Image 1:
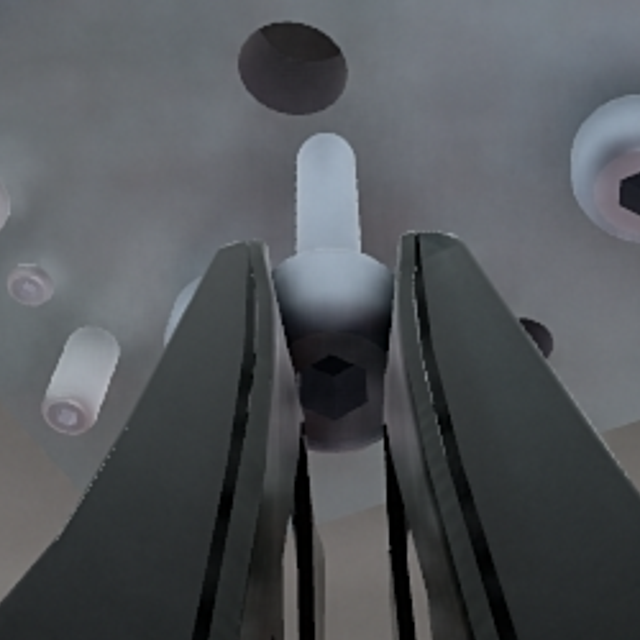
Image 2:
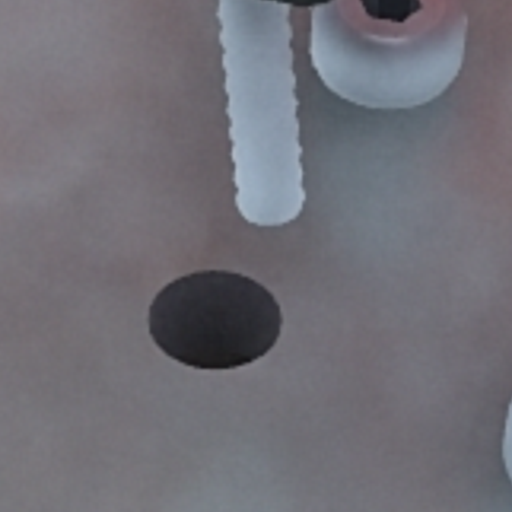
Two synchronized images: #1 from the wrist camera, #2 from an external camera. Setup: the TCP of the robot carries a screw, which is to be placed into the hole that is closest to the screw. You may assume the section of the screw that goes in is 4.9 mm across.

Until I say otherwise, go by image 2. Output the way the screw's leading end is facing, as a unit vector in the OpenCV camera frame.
[0.10, 0.82, 0.57]
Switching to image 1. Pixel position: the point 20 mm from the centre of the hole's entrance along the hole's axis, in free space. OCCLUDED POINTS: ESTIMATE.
(251, 210)
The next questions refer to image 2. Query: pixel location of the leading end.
(271, 208)
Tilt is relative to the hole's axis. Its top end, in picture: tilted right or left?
left
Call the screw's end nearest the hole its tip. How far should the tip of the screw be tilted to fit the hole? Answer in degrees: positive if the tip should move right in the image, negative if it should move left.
-6°
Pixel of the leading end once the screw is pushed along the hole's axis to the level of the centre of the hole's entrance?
(267, 288)
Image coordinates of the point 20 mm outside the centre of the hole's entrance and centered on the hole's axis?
(218, 119)
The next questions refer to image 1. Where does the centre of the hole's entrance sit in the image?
(292, 69)
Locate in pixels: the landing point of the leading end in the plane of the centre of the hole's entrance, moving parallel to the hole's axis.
(339, 99)
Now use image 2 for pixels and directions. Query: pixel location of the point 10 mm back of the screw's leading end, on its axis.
(260, 89)
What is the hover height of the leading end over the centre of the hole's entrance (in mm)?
8.5 mm
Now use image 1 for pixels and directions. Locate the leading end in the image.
(325, 155)
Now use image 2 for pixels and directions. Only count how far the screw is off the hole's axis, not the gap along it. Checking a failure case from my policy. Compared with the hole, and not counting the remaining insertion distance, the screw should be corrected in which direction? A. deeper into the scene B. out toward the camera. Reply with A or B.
B
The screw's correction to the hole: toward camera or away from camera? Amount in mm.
Toward camera, 3.3 mm.
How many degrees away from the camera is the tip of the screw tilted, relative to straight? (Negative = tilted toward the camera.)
-11°
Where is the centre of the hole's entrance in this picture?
(214, 319)
